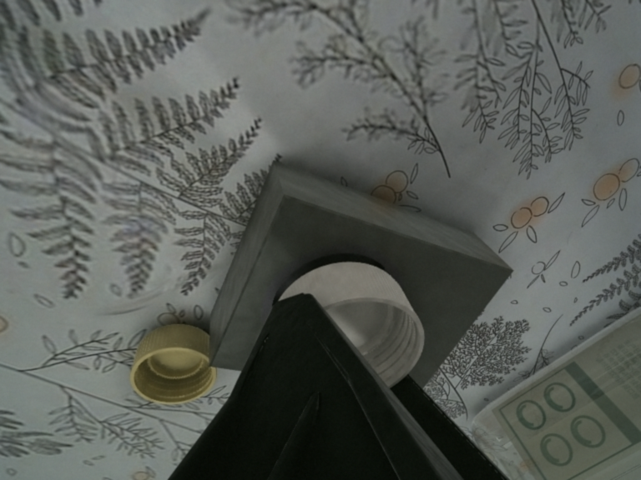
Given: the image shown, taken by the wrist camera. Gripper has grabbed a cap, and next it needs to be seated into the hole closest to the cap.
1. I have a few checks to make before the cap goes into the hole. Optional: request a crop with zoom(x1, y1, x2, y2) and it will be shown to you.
zoom(210, 200, 430, 420)
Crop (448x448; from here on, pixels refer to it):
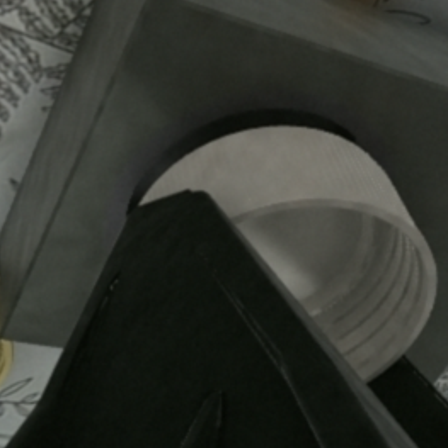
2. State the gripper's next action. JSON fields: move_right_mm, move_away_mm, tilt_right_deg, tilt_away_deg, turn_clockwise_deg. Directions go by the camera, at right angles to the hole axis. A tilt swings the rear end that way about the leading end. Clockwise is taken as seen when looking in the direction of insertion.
{"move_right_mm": -0.2, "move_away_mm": 4.8, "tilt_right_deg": 2, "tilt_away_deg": -1, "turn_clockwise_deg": 0}
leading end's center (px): (261, 232)
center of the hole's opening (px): (254, 217)
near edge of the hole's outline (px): (218, 118)
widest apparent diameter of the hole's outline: 259 px
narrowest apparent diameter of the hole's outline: 192 px
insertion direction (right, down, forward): [-0.21, -0.51, 0.83]
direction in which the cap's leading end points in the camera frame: [-0.18, -0.53, 0.83]
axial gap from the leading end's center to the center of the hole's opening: 9 mm
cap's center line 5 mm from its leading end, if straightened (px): (269, 255)
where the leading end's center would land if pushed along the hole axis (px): (247, 195)
